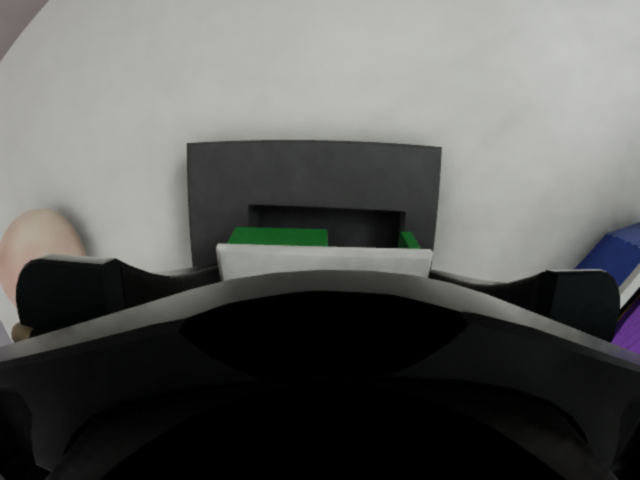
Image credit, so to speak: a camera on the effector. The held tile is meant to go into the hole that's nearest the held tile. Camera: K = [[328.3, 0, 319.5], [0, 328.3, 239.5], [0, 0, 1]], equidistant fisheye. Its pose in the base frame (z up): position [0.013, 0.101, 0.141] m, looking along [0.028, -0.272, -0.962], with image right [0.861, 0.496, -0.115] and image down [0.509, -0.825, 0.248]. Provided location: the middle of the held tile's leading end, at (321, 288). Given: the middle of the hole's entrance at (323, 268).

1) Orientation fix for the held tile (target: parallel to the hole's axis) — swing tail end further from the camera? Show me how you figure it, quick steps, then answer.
If it were straight, the held tile would be seen about 24° from end-on
It's seen about 34° from end-on
Its tail end leans 34 - 24 = 10° further from the camera, so its leading end points nearer to the camera
Answer: no
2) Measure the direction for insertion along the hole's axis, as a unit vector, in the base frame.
[0.00, 0.00, -1.00]
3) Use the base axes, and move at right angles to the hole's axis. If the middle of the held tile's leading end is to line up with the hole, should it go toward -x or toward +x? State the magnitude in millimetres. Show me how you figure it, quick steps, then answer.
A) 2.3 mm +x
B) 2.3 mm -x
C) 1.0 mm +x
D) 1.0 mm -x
Move to the right ≈ -1.5 mm, along [0.97, 0.25, 0.00]
Move further from the camera ≈ -3.5 mm, along [0.25, -0.97, 0.00]
x: -1.5 × 0.97 + -3.5 × 0.25 = -2.3 mm
Answer: B
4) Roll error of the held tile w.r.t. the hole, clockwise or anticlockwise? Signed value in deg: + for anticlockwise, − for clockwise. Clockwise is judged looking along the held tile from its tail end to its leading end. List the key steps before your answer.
Across its leading end, its midline runs from (241, 285) to (401, 289)
Matched to the hole, that would run from (241, 286) to (401, 288)
So it's rolled about 1° clockwise
Answer: -1
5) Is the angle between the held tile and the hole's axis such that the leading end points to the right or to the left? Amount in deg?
left, 9°
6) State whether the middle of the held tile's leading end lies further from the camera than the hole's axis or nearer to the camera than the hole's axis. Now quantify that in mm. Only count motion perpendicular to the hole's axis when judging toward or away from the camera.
further, 3.5 mm
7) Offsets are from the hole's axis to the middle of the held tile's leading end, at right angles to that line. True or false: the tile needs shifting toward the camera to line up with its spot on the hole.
True
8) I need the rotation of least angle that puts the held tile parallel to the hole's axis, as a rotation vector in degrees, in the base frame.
[-6, -11, 0]
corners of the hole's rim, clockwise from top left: (248, 204), (405, 211), (393, 327), (252, 316)
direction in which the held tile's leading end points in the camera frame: [0.00, -0.43, 0.90]
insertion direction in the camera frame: [0.12, -0.25, 0.96]
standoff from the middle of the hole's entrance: 10.7 mm
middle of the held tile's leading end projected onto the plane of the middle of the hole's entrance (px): (324, 278)
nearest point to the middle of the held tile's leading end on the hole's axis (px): (320, 278)
